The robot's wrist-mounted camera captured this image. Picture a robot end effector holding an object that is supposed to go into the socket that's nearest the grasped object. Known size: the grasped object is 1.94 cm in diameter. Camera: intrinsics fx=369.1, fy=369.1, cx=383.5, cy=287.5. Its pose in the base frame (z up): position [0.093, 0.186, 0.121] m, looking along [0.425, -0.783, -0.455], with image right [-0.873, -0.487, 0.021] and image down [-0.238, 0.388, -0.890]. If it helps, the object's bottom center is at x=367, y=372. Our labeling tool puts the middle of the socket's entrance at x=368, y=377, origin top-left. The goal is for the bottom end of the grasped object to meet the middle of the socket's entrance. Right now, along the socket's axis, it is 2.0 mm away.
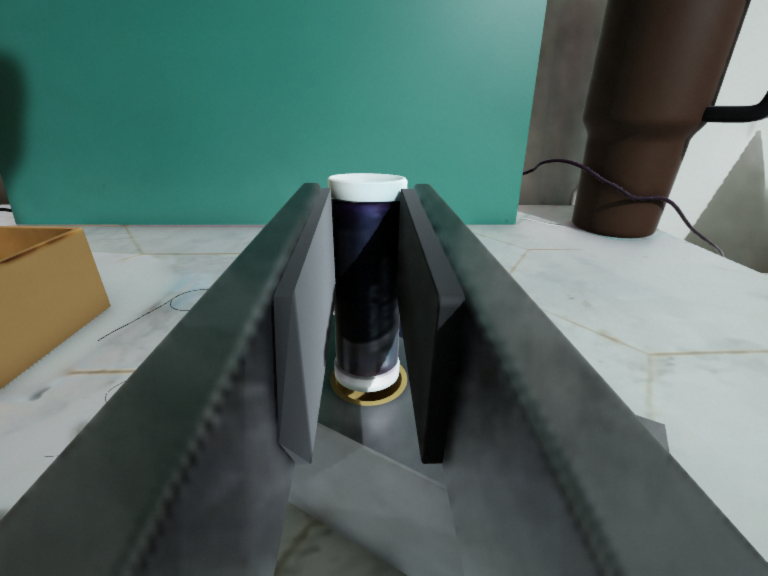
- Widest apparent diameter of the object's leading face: 64 px
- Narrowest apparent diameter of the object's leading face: 38 px
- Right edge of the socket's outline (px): x=401, y=377
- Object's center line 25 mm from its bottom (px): x=367, y=297
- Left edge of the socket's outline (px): x=335, y=377
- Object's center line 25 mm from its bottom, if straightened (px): x=367, y=300
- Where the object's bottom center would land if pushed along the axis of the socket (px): x=367, y=377
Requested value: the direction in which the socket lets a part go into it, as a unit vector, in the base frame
[0.00, 0.00, -1.00]
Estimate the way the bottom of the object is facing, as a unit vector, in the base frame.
[-0.04, 0.07, -1.00]
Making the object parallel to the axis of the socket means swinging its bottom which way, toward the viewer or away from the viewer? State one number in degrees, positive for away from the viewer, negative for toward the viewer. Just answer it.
4
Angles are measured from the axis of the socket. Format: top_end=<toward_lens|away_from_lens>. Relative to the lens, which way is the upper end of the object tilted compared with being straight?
top_end=away_from_lens
